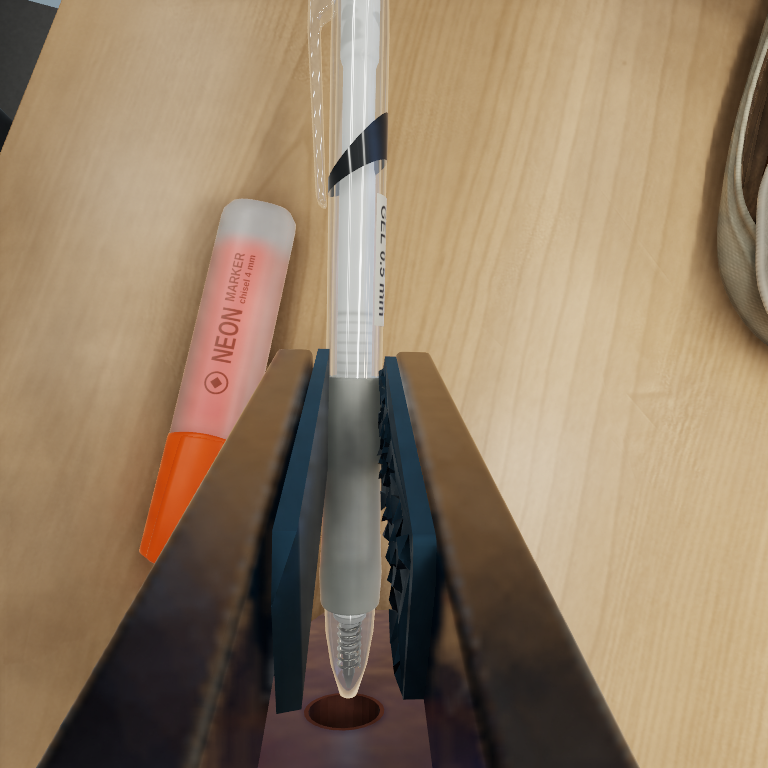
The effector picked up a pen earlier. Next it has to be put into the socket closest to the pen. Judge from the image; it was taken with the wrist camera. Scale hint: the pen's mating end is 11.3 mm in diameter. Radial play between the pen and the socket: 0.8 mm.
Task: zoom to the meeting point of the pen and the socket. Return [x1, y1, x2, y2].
[140, 398, 510, 768]
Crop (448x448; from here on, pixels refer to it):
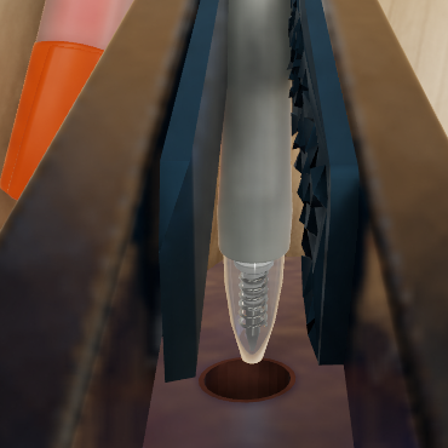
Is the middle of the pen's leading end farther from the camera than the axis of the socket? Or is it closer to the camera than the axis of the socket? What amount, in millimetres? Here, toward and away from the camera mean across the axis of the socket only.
2 mm farther
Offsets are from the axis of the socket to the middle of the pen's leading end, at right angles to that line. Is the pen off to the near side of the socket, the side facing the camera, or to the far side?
far
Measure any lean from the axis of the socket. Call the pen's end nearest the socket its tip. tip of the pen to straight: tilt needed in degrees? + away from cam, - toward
-12°
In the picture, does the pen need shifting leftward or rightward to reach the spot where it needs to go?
It needs shifting leftward.
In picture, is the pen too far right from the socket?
Yes
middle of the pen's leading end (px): (252, 356)
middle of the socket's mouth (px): (247, 378)
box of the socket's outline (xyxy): [203, 358, 290, 399]
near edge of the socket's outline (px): (247, 399)
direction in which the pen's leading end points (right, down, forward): [-0.02, 1.00, 0.07]
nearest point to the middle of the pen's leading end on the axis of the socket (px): (247, 362)
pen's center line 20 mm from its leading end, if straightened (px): (253, 221)
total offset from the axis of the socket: 2 mm
